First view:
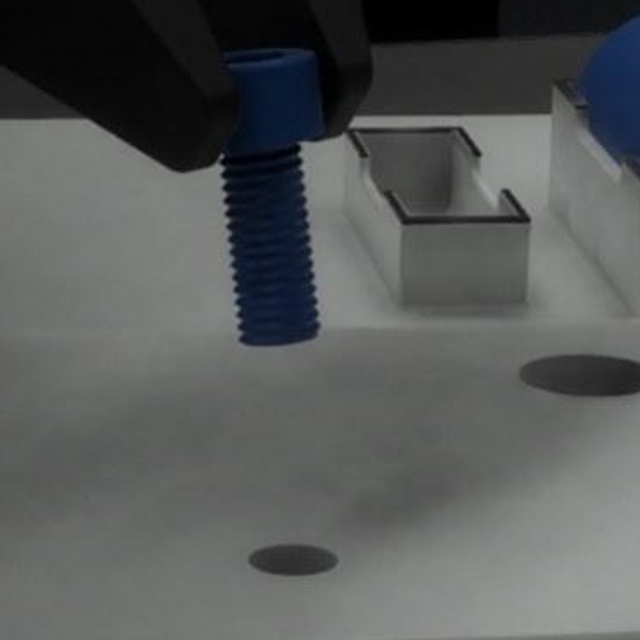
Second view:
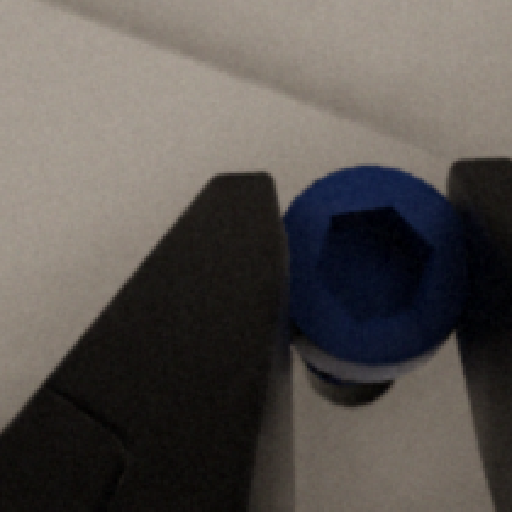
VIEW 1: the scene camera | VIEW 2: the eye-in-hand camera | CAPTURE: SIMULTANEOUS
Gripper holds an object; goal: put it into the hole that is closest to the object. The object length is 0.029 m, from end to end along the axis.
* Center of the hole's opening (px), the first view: [293, 559]
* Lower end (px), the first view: [280, 338]
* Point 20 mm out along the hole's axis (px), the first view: [297, 371]
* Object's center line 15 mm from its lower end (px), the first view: [264, 192]
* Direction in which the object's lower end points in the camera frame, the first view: [0.08, 0.97, 0.24]
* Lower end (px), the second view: [345, 333]
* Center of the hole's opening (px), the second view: [350, 357]
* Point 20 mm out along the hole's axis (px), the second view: [350, 290]
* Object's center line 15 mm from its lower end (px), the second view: [358, 299]
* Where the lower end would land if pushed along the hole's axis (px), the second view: [345, 403]
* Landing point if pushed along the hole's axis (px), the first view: [276, 545]
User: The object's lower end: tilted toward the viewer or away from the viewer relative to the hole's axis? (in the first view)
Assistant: Toward
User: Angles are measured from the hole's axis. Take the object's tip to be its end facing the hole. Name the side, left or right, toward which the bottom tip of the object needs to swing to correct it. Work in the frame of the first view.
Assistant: left
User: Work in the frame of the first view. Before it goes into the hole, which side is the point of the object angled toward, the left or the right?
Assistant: It's angled toward the right.
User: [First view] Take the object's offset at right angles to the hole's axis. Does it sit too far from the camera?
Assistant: Yes.
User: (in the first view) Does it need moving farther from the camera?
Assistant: No.
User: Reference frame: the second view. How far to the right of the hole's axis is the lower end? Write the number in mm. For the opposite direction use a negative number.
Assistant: -0.6
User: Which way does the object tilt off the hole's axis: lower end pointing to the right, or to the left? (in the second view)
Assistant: Left
